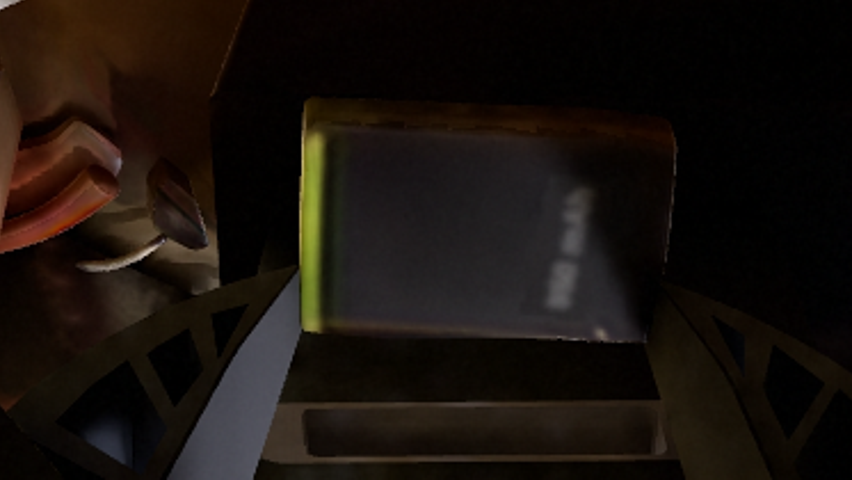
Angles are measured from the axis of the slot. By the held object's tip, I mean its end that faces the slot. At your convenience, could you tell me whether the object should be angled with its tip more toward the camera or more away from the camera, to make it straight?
Away
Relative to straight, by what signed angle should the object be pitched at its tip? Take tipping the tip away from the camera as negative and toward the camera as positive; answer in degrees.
-8°
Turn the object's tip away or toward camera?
away
